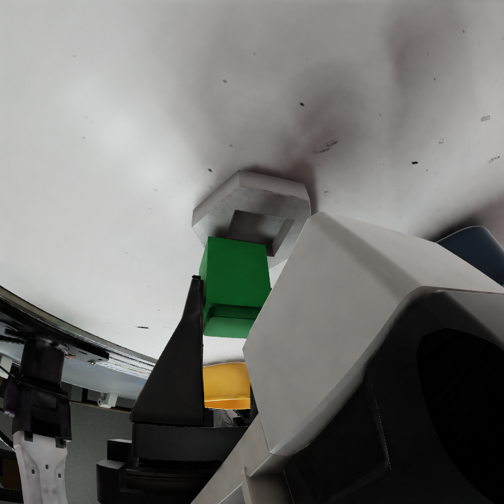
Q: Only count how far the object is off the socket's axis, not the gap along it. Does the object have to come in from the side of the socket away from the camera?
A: Yes

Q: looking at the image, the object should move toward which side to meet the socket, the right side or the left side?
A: the right side

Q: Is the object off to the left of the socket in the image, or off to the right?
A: It's off to the left.
